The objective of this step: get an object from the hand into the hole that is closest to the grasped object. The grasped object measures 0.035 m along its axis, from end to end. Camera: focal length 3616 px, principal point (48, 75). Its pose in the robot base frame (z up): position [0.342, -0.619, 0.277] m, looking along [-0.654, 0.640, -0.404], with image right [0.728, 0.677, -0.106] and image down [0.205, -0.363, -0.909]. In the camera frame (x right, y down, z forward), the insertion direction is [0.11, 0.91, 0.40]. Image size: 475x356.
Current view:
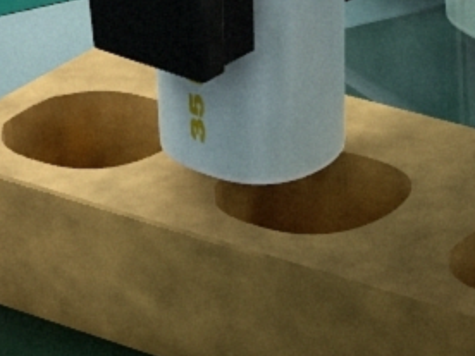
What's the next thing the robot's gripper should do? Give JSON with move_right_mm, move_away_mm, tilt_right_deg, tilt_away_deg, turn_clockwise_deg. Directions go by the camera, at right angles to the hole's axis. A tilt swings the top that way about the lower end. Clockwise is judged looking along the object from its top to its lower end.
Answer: {"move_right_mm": 8.9, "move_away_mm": -3.6, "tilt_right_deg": -3, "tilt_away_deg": 2, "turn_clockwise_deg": 0}

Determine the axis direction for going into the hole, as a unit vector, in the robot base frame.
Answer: [0.00, 0.00, -1.00]

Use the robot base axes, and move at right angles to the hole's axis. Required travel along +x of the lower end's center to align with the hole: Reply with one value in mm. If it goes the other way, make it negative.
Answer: +9

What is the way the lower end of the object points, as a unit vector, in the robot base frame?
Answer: [-0.06, -0.01, -1.00]

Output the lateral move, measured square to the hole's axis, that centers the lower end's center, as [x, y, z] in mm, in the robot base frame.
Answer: [9.0, 3.2, 0.0]

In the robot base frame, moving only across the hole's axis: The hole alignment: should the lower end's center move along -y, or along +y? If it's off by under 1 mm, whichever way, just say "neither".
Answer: +y
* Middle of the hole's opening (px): (310, 190)
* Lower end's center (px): (250, 145)
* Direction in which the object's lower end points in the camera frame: [0.05, 0.90, 0.44]
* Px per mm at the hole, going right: 6.3

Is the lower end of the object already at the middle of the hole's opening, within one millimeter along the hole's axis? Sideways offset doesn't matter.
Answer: No
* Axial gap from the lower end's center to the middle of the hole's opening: 7 mm
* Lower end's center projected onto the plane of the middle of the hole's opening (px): (254, 185)
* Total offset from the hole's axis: 10 mm
